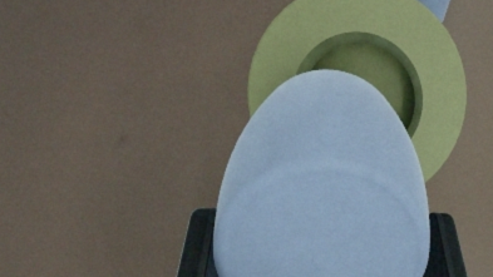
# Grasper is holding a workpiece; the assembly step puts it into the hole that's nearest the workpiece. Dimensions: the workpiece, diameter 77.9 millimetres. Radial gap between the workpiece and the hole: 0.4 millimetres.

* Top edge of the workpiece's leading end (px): (326, 69)
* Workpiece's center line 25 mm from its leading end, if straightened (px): (322, 152)
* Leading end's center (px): (329, 145)
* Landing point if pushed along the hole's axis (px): (334, 139)
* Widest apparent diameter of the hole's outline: 136 px
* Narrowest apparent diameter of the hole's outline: 131 px
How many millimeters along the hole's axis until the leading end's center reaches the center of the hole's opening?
Hard to tell when looking along the axis: probably 13 to 34 mm. A look from the side would settle it.
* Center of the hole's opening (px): (357, 102)
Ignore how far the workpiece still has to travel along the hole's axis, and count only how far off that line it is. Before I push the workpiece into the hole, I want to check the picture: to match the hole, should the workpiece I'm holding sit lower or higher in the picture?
higher
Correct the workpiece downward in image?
No
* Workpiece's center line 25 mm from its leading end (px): (328, 159)
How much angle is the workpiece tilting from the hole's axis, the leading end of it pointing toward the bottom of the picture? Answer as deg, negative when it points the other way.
-8
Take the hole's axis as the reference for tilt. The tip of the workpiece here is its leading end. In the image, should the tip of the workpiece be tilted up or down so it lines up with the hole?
down
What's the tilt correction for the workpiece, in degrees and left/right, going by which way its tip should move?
6° right
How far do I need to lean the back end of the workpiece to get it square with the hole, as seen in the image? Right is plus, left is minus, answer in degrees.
-6°
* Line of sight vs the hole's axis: 2°
